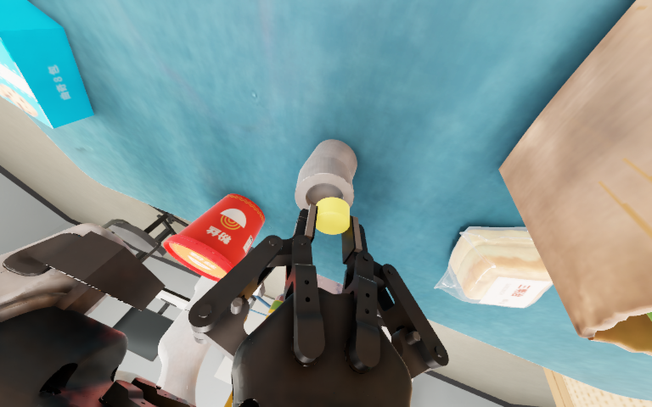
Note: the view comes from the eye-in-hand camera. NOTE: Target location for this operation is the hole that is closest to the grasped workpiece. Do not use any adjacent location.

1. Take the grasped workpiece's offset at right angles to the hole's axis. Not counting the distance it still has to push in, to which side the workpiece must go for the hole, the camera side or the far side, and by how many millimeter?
To the far side, 1.9 mm.

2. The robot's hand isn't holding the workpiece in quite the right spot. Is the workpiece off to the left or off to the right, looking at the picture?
It's off to the right.

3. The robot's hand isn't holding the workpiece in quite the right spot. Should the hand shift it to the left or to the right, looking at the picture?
It should shift it to the left.

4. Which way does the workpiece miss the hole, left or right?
right

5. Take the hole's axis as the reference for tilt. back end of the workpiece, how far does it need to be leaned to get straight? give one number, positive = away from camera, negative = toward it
-5°
